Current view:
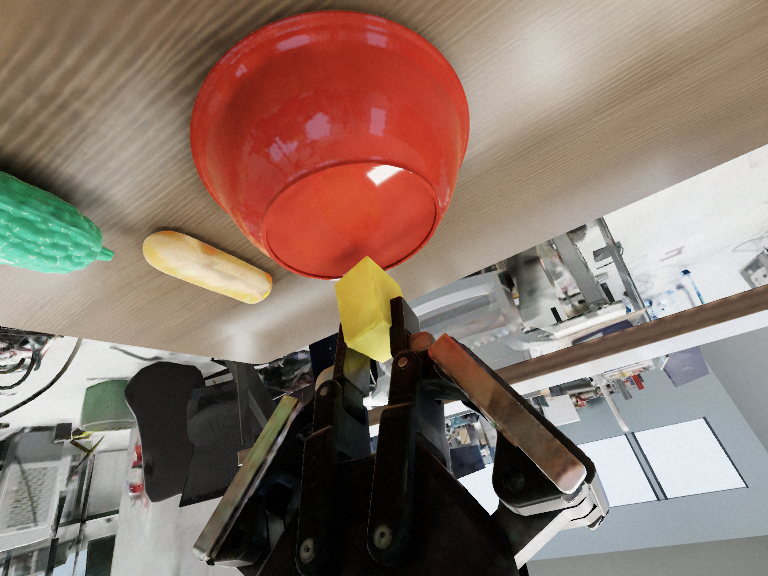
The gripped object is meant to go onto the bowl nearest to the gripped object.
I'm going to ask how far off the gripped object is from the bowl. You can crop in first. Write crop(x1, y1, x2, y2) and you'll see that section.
crop(170, 90, 510, 430)
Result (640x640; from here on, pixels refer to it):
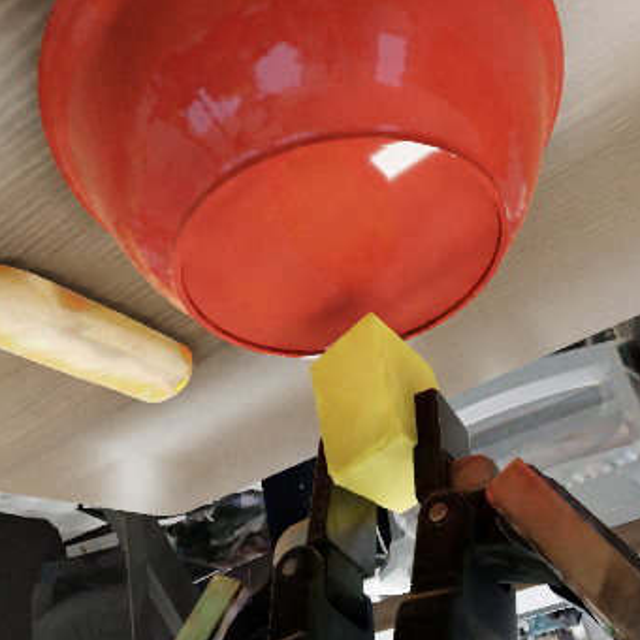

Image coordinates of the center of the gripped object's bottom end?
[373, 366]

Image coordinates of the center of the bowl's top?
[347, 268]

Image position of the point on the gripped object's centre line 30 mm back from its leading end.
[394, 455]

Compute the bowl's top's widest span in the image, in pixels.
321 px

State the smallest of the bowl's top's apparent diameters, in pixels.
203 px

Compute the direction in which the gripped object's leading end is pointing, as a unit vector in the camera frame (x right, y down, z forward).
[-0.22, -0.83, 0.51]

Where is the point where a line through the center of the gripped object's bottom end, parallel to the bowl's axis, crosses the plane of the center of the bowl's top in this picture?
[360, 307]

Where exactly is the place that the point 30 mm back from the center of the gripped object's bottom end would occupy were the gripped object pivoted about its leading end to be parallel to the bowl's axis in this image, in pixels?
[393, 458]

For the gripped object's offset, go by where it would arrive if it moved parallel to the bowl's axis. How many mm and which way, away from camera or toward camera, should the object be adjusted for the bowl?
21.1 mm toward the camera.

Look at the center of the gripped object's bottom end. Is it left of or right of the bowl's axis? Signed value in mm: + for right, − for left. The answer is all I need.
1.4

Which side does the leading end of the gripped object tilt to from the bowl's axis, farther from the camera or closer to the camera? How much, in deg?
farther, 4°

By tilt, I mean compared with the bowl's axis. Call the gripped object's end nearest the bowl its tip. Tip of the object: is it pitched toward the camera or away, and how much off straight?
Away, 4°
